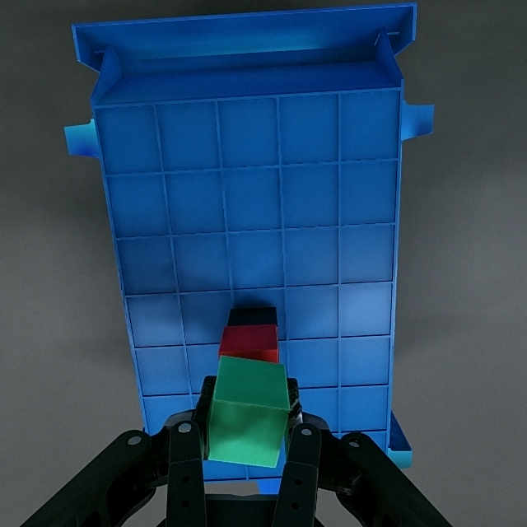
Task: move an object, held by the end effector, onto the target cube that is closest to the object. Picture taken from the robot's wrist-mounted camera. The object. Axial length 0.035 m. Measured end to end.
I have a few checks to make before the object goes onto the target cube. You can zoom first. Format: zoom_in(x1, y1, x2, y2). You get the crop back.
zoom_in(150, 310, 330, 490)
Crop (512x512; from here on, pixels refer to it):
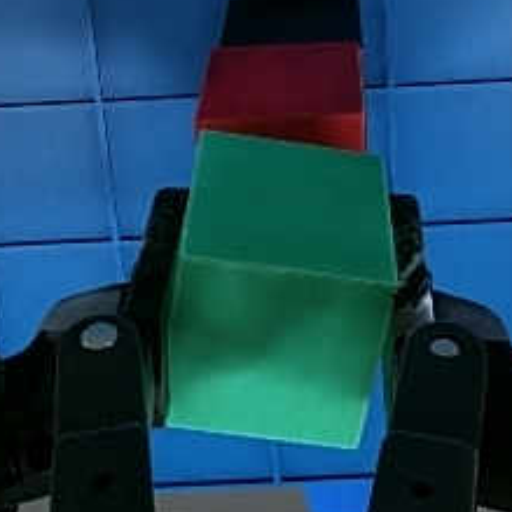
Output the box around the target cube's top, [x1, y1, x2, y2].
[192, 112, 371, 268]
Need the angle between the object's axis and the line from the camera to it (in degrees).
38°
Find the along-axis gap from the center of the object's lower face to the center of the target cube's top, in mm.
15.3 mm
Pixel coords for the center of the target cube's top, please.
(283, 192)
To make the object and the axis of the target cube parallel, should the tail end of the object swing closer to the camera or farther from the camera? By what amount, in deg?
closer, 4°
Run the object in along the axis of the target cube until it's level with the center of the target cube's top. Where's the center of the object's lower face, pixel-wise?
(280, 173)
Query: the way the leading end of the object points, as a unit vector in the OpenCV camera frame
[-0.01, -0.33, 0.94]
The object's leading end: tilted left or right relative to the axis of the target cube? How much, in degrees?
left, 1°
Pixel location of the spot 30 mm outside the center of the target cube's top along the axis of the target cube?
(277, 286)
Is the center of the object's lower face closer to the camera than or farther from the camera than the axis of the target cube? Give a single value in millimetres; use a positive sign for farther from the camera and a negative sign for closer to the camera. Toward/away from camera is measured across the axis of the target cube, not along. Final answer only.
-4.3
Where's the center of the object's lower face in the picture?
(277, 217)
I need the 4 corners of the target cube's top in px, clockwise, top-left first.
(192, 120), (364, 112), (371, 261), (205, 268)
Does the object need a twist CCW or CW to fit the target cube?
It needs a 13° twist CCW.
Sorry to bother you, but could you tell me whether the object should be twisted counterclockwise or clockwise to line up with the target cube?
Counterclockwise
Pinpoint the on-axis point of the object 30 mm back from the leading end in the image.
(272, 334)
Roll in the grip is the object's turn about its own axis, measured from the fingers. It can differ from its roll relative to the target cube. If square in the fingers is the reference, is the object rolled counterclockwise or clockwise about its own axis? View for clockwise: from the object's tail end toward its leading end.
clockwise
